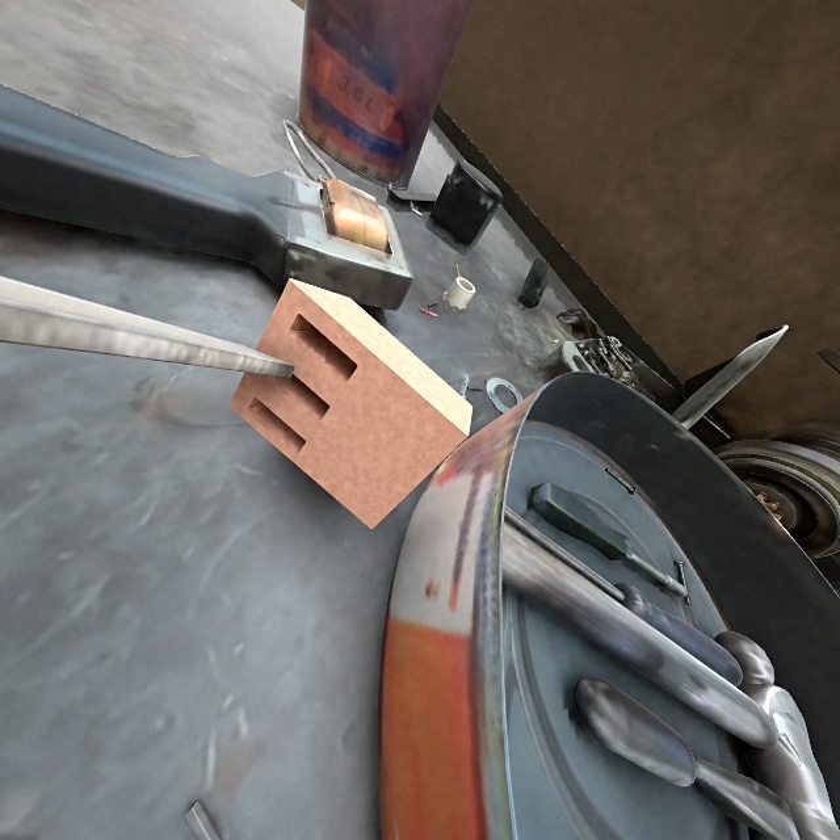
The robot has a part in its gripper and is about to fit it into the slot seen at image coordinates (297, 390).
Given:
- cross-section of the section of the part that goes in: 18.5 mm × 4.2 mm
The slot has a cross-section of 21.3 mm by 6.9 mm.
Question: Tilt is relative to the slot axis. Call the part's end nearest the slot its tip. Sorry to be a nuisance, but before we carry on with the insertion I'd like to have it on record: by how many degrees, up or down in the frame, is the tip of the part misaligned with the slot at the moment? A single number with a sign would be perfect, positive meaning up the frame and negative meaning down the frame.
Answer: -10°
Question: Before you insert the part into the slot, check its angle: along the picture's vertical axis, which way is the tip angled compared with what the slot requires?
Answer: Down
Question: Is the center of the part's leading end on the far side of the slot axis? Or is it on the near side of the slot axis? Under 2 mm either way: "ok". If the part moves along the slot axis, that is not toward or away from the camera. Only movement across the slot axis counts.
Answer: far side
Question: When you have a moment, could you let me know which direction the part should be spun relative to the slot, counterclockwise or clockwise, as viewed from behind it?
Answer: Clockwise
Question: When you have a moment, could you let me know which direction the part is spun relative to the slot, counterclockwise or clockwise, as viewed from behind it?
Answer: Counterclockwise
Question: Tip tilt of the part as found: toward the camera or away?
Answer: As found, the tip is tilted 12° away from the camera.
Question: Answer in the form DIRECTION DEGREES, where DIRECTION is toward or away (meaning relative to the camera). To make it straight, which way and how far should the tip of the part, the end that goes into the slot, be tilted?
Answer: toward 12
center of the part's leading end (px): [266, 361]
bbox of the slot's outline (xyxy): [265, 357, 330, 422]
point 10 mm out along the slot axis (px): [271, 397]
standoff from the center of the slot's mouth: 2.5 mm
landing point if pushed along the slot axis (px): [273, 361]
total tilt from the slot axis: 15 degrees
